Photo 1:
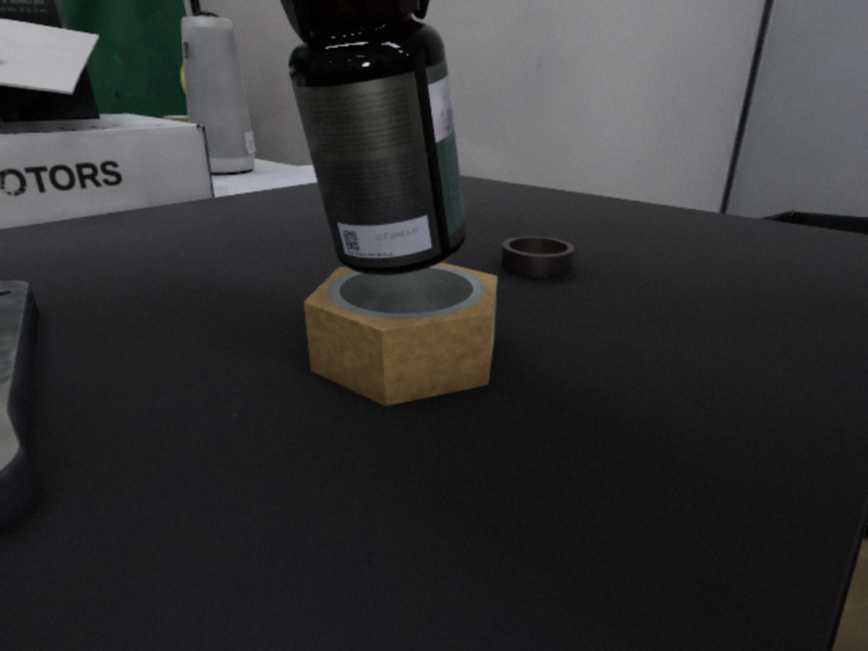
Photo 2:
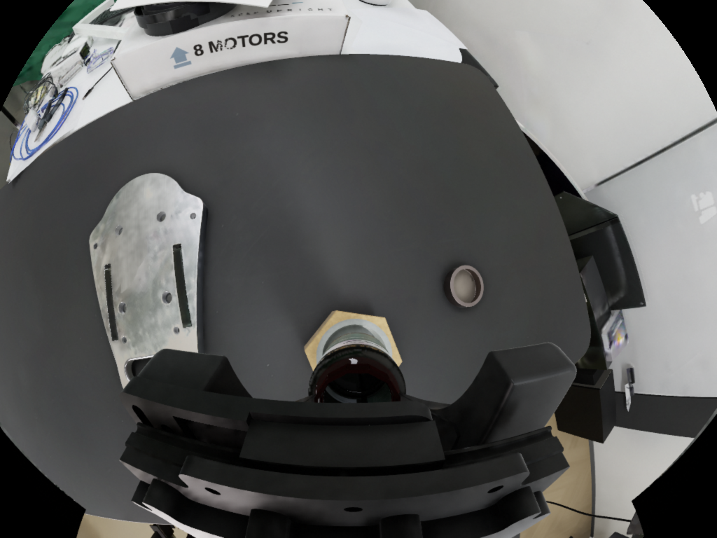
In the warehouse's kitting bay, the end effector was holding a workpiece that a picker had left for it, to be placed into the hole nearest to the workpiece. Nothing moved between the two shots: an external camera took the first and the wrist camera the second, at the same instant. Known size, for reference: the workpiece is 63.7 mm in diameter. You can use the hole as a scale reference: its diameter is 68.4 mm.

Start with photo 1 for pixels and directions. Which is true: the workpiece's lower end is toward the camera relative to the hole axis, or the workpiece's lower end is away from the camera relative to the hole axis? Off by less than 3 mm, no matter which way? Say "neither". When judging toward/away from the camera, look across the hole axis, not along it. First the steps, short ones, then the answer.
Photo 1: leading end at [402, 248], hole at [406, 287]
Photo 2: leading end at [356, 364], hole at [355, 357]
Let g be the gap along the axis, d the offset away from photo 1's camera, and s the offset to the right in photo 1
s ≈ -1.4 mm
In photo 1 it looks 19.1 mm out along the axis: 0.94 g + 0.35 d = 19.1
In photo 2 it looks 5.1 mm across the axis (down is positive): -0.98 d - 0.18 s = 5.1
Solving: g = 22.2 mm, d = -4.9 mm
Answer: Toward
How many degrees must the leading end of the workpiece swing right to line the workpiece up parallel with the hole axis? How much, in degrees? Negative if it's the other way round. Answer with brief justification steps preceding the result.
Leading end at [402, 248]
50 mm back along its center line: [383, 145]
If it were straight, that would be at [400, 141]
The difference has a component of 16.6 px left
At about 2.25 px/mm, that's 16.6 / 2.25 = 7.4 mm
Its rear end leans asin(7.4 / 50) = 9° that way, so its leading end points right
Answer: -9
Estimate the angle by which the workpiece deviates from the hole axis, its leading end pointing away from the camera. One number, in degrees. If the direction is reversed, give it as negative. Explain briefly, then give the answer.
If it were straight, the workpiece would be seen about 74° from end-on
It's seen about 66° from end-on
Its rear end leans 74 - 66 = 8° toward the camera, so its leading end points away from the camera
Answer: +8
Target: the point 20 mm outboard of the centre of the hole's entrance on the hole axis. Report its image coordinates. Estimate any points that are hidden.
[405, 249]
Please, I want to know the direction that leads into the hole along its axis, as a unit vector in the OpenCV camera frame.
[0.00, 0.91, 0.42]
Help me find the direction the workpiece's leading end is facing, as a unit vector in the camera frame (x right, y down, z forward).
[0.14, 0.83, 0.54]
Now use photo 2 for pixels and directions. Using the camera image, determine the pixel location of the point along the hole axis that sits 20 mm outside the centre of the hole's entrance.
[359, 360]
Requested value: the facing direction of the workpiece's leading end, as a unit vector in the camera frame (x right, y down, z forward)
[-0.01, 0.12, 0.99]
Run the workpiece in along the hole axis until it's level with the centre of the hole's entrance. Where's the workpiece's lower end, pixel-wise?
[352, 360]
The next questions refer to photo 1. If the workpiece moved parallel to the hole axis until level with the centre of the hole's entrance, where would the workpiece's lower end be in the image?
[403, 290]
